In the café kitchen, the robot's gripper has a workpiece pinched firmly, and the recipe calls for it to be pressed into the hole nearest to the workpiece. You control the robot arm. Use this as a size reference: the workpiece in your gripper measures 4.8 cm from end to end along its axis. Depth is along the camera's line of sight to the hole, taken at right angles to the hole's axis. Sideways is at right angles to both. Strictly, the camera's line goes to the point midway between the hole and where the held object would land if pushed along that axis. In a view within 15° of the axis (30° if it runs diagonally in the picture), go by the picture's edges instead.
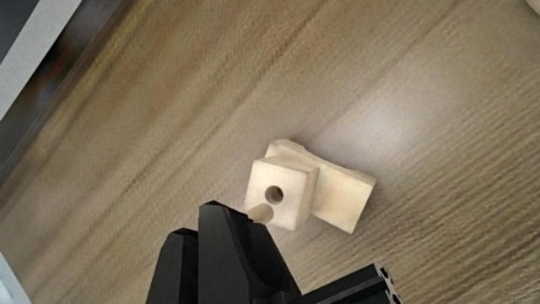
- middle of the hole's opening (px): (273, 195)
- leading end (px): (264, 212)
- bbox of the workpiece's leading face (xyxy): [255, 202, 274, 222]
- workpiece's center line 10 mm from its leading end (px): (256, 217)
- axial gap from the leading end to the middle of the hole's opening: 15.0 mm
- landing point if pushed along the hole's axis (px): (275, 205)
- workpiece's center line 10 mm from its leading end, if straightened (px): (256, 217)

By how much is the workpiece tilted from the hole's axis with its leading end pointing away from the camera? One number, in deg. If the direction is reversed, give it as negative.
-0.4

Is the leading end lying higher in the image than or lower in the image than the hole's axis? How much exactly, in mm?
lower, 5.0 mm
